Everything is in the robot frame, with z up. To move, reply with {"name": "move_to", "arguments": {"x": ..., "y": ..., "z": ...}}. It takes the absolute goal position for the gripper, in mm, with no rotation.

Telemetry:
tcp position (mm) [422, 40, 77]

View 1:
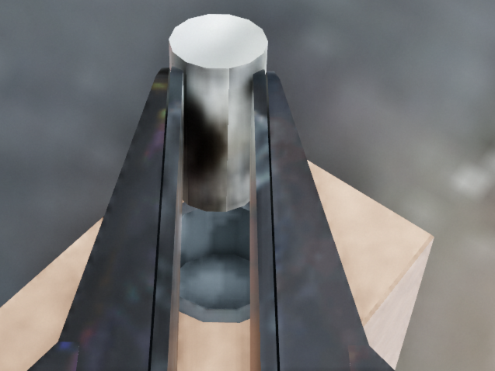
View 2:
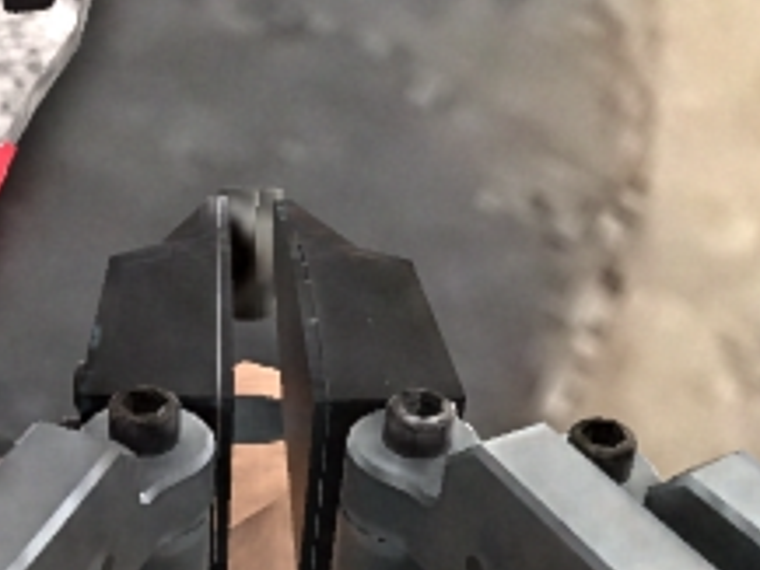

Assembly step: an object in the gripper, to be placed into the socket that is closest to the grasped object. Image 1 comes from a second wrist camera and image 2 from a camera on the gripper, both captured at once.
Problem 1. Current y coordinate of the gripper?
40 mm
